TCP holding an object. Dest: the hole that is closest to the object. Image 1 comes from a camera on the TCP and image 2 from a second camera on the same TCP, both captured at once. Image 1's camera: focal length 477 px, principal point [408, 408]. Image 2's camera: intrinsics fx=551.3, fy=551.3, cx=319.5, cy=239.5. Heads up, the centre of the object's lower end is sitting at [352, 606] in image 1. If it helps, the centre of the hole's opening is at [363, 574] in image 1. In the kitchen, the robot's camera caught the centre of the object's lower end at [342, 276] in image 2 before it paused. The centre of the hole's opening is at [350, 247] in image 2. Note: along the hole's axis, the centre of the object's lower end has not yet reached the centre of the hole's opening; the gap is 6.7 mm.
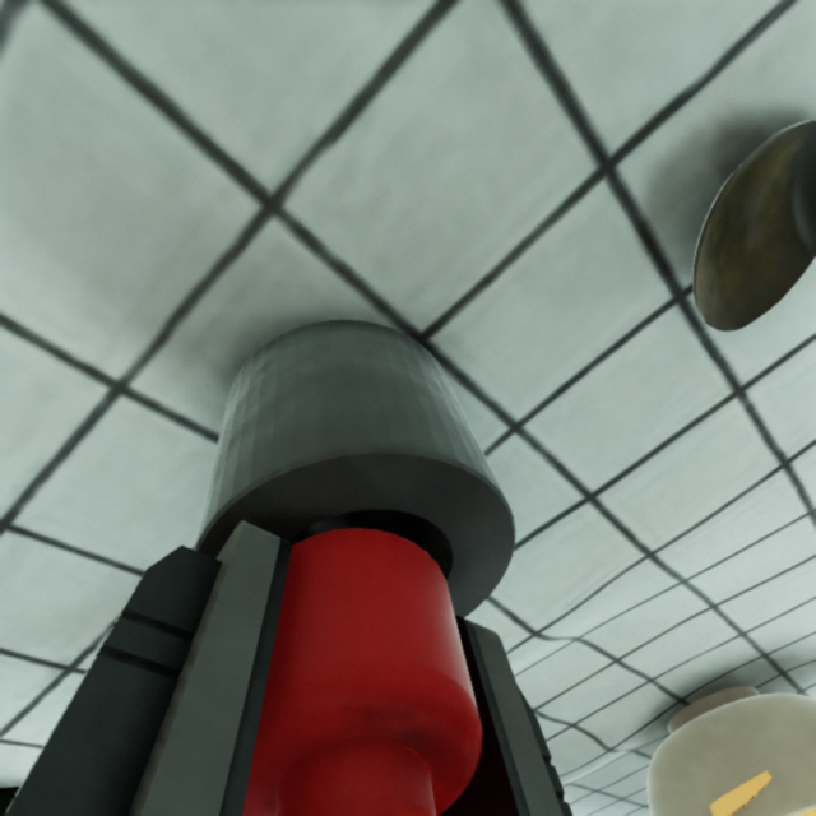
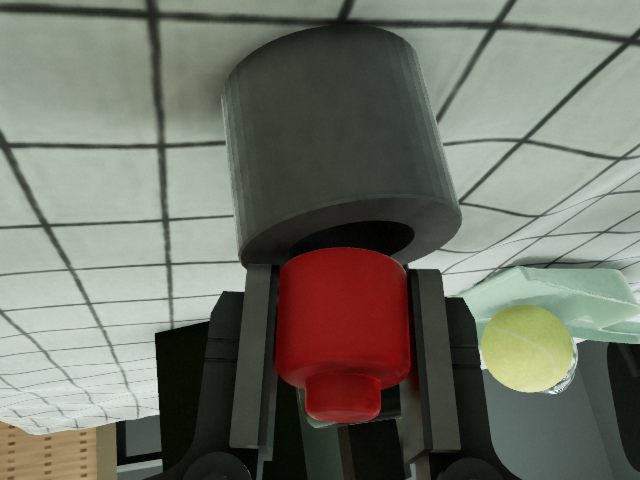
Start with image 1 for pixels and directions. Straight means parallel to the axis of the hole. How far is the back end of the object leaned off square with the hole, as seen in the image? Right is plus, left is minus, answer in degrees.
-3.2°

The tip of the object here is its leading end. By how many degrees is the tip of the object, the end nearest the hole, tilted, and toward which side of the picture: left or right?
3.2° to the right

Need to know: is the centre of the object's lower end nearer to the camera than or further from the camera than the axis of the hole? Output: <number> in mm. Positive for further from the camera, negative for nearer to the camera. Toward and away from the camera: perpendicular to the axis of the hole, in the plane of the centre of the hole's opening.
-2.2

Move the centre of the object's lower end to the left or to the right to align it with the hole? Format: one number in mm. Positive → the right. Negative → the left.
2.3

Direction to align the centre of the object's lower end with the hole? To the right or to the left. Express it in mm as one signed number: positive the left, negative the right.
-2.3

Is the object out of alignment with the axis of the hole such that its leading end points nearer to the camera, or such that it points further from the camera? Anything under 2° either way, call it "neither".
Further
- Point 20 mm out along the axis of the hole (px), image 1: [381, 708]
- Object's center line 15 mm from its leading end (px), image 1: [353, 703]
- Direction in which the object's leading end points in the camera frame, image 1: [-0.12, -0.37, 0.92]
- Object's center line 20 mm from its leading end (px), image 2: [342, 363]
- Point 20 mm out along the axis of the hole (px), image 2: [367, 333]
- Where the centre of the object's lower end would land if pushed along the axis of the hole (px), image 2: [337, 248]
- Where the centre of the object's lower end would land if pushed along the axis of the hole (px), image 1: [348, 568]

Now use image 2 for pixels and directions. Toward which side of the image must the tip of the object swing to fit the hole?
Left

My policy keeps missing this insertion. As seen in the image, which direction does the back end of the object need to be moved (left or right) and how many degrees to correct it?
Right, 8.9 degrees
